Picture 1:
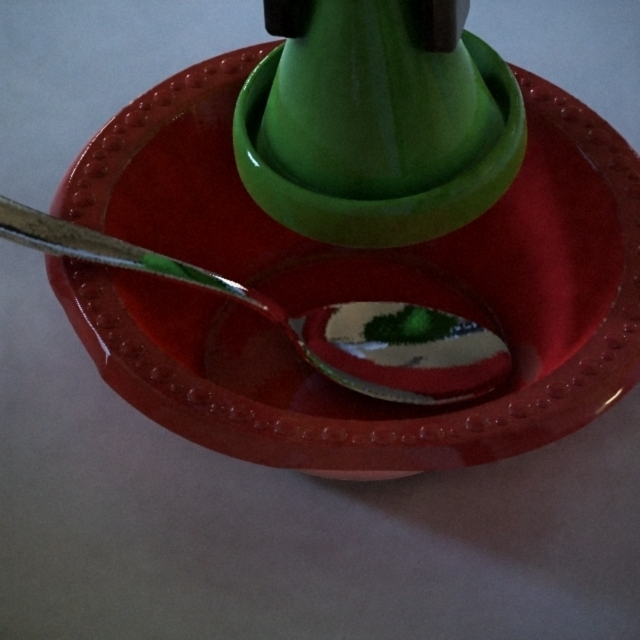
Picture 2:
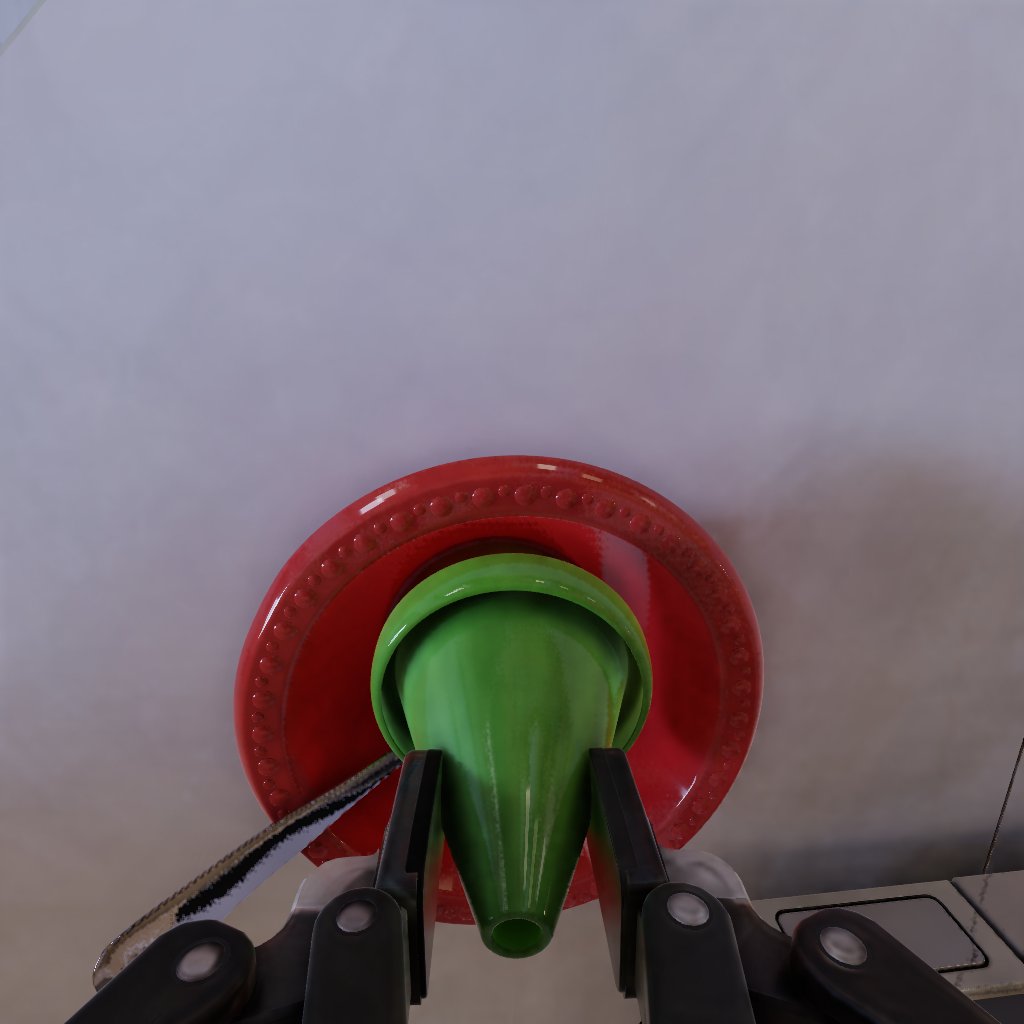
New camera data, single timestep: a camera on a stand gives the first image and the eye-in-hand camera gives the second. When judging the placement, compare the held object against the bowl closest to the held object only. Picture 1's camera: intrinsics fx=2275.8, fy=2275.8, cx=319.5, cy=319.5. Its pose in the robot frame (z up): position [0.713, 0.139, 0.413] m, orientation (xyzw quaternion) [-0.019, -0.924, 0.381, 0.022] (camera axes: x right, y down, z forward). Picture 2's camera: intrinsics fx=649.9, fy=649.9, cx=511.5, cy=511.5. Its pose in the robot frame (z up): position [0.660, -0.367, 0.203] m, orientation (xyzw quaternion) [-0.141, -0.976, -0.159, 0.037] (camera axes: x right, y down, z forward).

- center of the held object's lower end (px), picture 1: (380, 143)
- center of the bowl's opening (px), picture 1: (364, 223)
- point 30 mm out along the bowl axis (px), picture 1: (370, 125)
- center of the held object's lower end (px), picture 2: (511, 670)
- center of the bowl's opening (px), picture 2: (512, 728)
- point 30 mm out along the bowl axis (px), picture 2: (527, 807)
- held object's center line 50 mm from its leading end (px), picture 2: (516, 835)
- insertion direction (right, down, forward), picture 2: [-0.12, -0.30, 0.95]
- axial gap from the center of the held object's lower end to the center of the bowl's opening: 6 mm
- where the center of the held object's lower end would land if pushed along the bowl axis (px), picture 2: (509, 658)
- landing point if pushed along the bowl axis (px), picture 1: (379, 162)

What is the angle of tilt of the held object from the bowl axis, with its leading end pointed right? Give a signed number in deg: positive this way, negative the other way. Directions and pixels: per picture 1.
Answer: 7

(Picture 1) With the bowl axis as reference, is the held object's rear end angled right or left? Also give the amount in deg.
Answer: left, 7°

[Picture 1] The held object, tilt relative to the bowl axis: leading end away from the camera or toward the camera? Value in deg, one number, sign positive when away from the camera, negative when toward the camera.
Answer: 5

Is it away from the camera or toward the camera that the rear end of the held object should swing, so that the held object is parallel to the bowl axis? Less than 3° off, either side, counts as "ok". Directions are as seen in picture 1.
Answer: away

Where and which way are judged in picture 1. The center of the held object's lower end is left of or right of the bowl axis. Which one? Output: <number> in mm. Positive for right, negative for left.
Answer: 3

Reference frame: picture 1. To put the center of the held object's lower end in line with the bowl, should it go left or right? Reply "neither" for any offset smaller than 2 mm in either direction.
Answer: left

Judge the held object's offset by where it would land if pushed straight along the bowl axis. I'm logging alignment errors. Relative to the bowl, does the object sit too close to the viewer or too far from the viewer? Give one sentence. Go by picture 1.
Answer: It sits too far from the viewer.

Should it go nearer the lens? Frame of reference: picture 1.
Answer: Yes

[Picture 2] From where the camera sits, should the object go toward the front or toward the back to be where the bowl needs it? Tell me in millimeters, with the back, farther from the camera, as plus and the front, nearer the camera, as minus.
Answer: +22 mm

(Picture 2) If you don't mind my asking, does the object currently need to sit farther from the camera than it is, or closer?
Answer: farther
